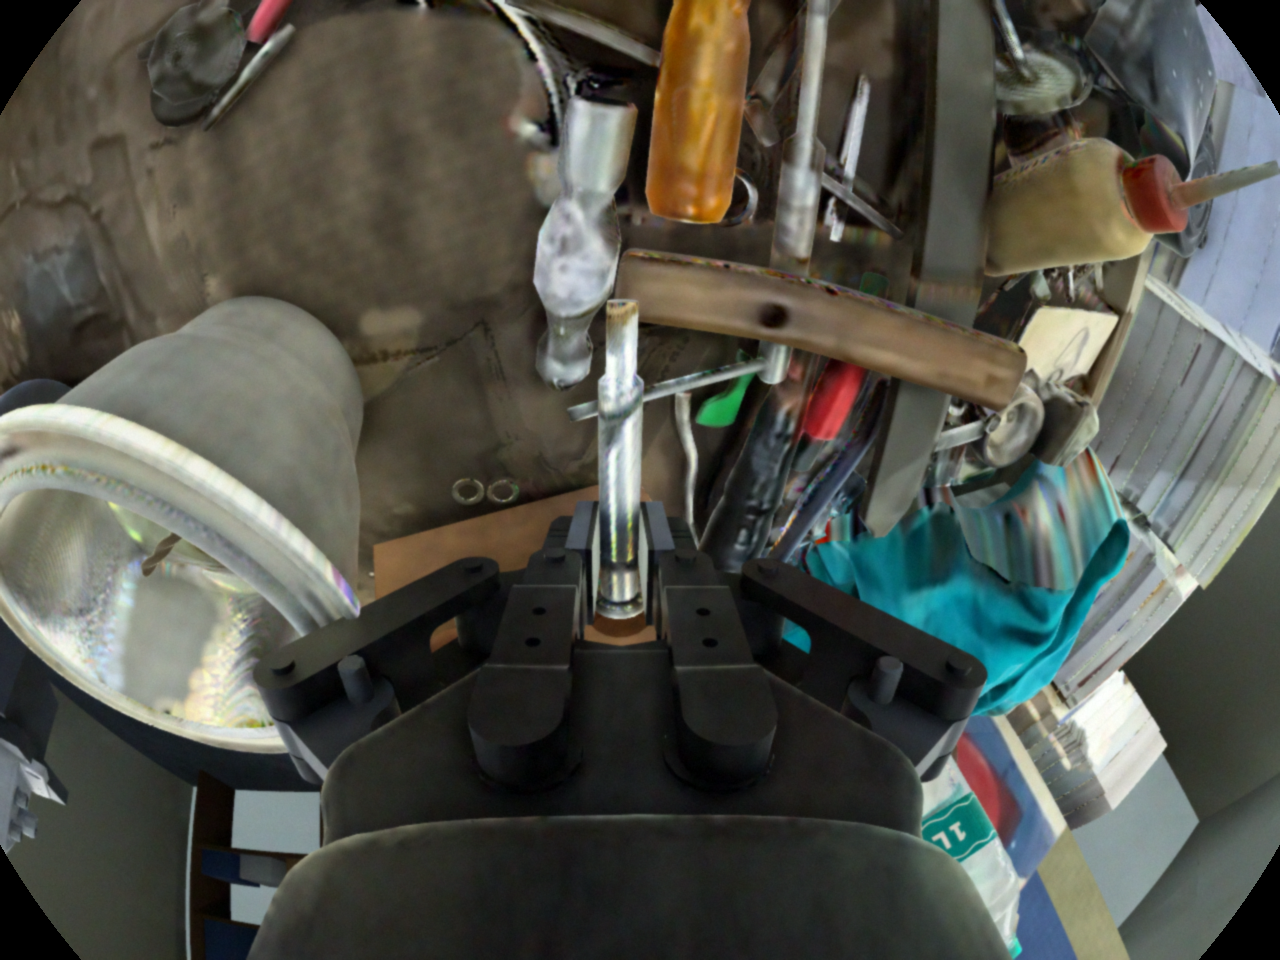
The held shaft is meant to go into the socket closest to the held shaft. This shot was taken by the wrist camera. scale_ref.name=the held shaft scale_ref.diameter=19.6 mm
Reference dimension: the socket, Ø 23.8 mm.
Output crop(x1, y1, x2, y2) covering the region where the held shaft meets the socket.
crop(470, 400, 750, 680)
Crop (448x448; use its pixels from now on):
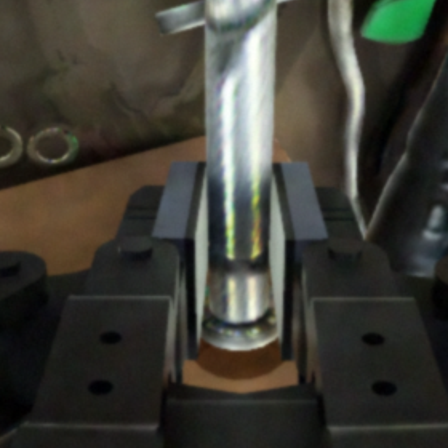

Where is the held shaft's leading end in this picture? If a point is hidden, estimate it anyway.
x=238, y=321

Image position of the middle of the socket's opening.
x=239, y=333

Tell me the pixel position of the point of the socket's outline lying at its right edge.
x=295, y=330

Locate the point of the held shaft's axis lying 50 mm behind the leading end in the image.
x=239, y=106

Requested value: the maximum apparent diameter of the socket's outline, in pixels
110 px

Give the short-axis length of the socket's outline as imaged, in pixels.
90 px

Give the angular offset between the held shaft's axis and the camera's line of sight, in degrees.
49°

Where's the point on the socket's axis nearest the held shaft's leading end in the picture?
x=239, y=322

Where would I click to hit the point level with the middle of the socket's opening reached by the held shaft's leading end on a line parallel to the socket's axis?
x=238, y=332

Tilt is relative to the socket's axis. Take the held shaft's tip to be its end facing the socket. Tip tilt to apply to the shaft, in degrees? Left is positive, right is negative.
-2°

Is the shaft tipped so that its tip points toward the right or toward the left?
Its tip points toward the left.

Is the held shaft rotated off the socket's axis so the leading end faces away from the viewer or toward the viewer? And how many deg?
toward, 13°
